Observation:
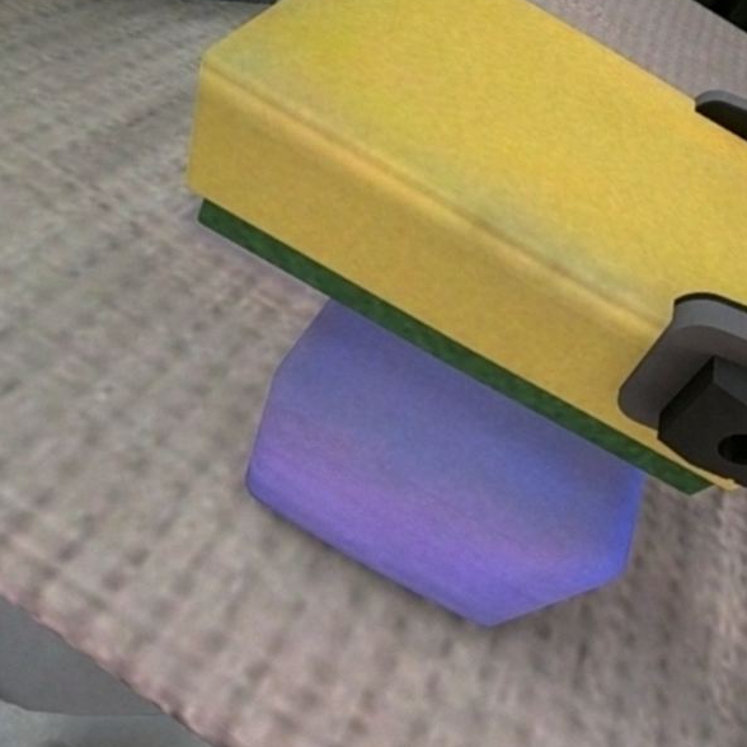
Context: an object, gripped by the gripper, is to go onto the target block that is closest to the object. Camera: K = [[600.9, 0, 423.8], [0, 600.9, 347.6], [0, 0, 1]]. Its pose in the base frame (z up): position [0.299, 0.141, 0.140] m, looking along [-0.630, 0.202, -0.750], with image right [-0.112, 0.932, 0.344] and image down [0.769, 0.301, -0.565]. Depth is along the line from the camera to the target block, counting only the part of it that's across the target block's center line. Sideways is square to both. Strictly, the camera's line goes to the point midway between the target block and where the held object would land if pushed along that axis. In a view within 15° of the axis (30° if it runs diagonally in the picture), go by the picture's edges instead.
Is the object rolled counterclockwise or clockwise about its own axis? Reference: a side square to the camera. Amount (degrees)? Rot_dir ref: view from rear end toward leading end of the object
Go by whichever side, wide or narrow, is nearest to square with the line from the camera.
Counterclockwise, 5.2 deg
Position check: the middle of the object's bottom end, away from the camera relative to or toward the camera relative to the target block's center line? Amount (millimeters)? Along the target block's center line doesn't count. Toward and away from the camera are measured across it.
Away, 11.2 mm
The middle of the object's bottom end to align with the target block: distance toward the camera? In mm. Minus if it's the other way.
11.2
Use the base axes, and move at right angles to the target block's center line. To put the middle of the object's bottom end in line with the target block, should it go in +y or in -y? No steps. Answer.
+y
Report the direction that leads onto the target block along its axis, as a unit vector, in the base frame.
[0.00, 0.00, -1.00]
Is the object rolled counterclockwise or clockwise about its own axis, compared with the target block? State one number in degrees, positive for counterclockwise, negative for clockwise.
2.5
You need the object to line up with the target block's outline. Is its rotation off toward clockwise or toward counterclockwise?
It's off toward counterclockwise.
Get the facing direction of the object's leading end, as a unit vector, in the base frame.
[-0.02, 0.00, -1.00]
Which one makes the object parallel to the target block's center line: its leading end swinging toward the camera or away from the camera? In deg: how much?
Toward, 1.2 deg
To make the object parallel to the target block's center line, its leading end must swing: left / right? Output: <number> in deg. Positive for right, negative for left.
0.7
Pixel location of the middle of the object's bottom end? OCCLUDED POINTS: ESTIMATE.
(499, 248)
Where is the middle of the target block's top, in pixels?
(508, 346)
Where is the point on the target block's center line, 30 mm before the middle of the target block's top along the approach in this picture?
(590, 243)
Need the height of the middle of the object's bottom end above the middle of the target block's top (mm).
10.3 mm
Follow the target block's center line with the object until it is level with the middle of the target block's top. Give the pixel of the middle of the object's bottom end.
(478, 281)
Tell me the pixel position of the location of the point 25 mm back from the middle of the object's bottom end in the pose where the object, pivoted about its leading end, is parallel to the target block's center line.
(563, 147)
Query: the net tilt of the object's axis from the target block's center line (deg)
1.4 deg
